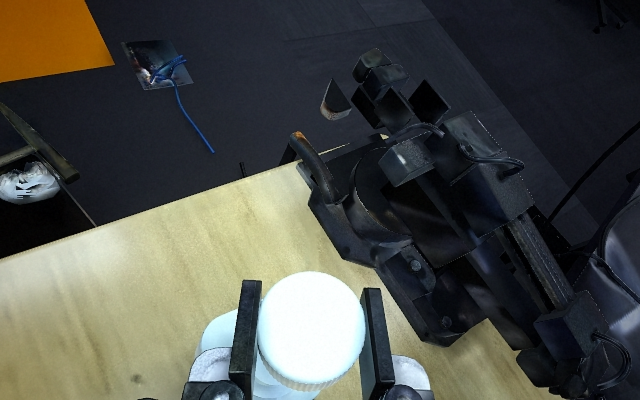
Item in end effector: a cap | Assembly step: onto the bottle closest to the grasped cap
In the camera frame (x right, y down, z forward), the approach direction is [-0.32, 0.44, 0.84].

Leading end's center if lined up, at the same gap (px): (296, 342)
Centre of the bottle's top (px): (276, 352)
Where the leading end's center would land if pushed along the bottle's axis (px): (287, 346)
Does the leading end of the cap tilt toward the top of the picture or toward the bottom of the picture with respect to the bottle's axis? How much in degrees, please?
5° down
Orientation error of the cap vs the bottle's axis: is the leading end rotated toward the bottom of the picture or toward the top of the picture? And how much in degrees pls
5° down
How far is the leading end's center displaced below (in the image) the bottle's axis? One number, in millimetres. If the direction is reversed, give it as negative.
-2.8
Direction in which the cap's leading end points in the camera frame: [-0.08, 0.53, 0.84]
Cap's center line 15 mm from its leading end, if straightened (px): (320, 330)
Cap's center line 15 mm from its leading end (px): (310, 326)
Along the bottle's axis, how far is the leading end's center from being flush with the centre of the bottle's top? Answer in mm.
Hard to tell when looking along the axis: probably 22 to 43 mm. A look from the side would help.
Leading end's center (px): (308, 336)
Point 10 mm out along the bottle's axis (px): (281, 349)
